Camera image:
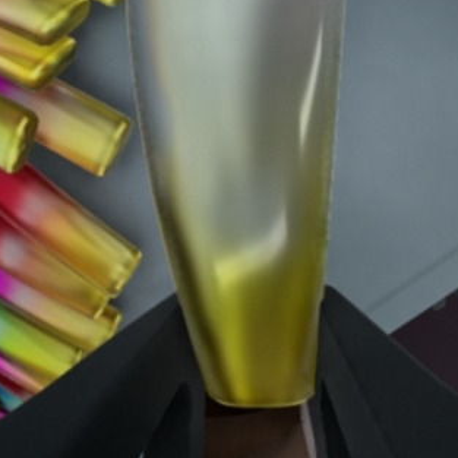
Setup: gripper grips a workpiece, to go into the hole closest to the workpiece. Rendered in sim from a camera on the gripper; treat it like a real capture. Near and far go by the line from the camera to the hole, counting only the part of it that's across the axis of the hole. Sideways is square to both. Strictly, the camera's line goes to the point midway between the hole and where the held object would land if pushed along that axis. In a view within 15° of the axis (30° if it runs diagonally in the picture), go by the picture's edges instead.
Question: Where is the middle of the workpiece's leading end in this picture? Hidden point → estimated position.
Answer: (262, 388)

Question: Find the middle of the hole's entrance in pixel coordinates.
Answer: (222, 394)

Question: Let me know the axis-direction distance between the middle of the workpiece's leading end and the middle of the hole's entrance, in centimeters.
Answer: 0.39

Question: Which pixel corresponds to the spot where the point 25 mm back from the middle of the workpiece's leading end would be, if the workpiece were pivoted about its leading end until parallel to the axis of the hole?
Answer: (230, 278)

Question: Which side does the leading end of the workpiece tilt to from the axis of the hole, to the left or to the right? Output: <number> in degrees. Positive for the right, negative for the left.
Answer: -4.4

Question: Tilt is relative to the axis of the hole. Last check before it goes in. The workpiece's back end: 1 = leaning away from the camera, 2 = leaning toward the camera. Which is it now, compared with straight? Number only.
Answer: 2

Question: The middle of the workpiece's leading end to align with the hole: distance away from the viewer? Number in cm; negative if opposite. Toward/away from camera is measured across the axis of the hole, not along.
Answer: +0.58

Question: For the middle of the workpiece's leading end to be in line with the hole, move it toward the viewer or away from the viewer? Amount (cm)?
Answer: 0.58 cm away

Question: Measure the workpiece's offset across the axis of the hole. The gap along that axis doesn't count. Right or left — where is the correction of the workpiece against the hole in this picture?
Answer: Left
